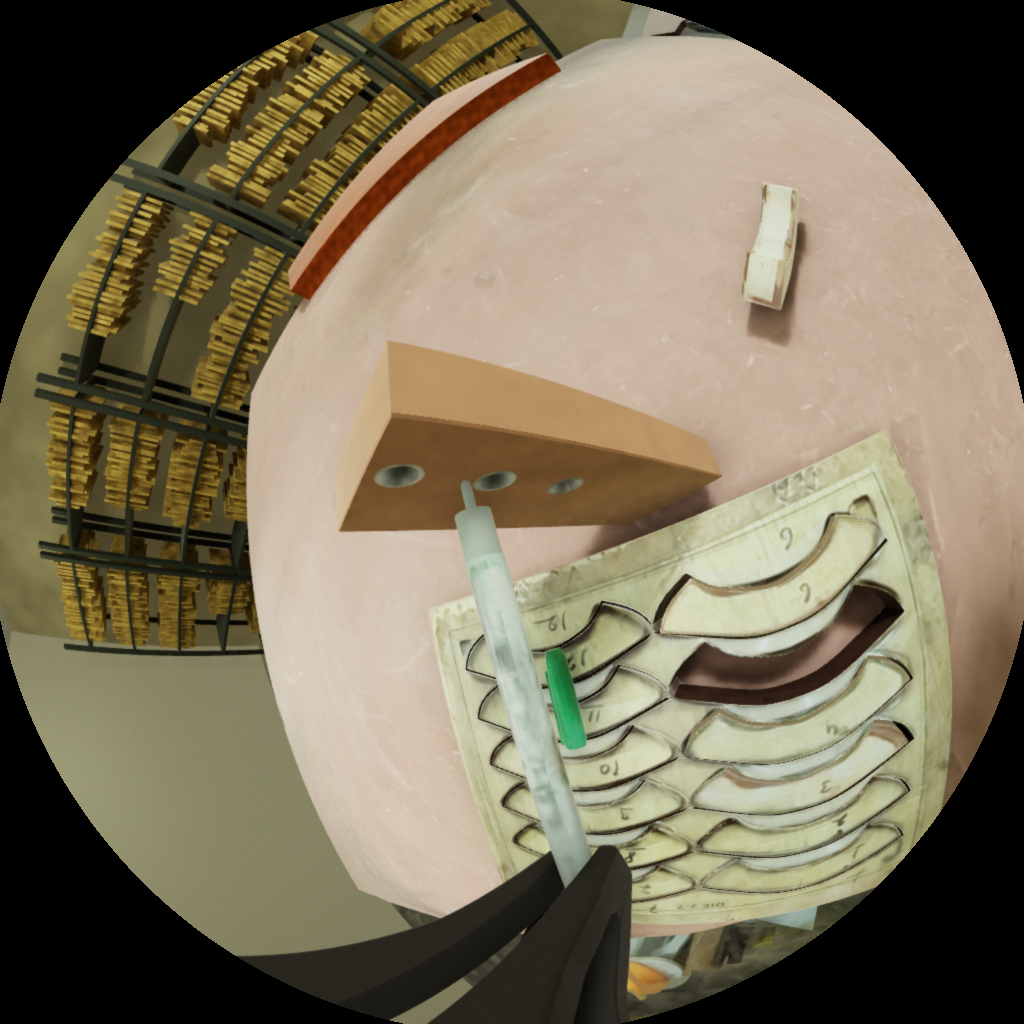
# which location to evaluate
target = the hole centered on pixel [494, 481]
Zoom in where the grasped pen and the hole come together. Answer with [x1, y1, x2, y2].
[330, 400, 590, 660]
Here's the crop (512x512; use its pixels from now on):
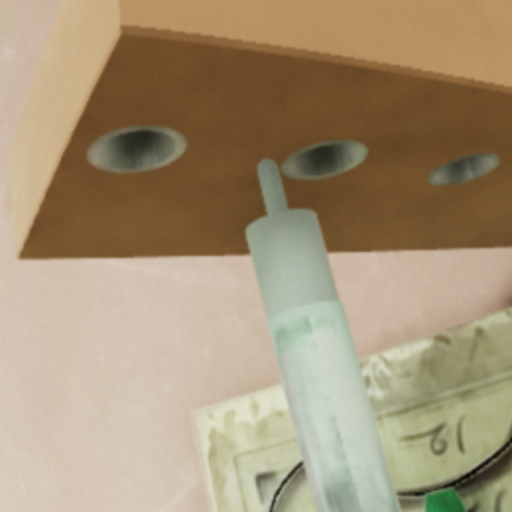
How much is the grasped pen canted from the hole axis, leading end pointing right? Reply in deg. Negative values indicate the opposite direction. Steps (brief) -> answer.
Leading end at [265, 159]
30 mm back along its center line: [341, 451]
If it were straight, that would be at [328, 454]
The difference has a component of 12.7 px right
At about 10.87 px/mm, that's 12.7 / 10.87 = 1.2 mm
Its back end leans asin(1.2 / 30) = 2° that way, so its leading end points left
Final answer: -2
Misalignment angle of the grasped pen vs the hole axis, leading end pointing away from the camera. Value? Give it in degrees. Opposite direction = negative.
0
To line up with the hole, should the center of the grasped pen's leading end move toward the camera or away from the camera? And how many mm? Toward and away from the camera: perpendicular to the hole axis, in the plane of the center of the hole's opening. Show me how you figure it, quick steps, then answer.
Leading end at [265, 159], hole at [324, 160]
Gap along the axis ≈ 1.9 mm
Pushed straight in, it lands at [262, 143]
Its miss has a component of 30.6 px toward the camera
Scale that way ≈ 3.84 px/mm
Offset = 30.6 / 3.84 = 8.0 mm
Final answer: away, 8.0 mm
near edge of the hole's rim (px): [322, 145]
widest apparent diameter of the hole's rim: 71 px
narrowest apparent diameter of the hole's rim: 28 px
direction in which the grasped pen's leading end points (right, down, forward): [-0.26, -0.91, 0.31]
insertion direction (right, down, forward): [-0.23, -0.92, 0.31]
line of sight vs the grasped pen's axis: 66°
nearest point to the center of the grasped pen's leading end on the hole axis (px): [328, 176]
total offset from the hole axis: 10.1 mm
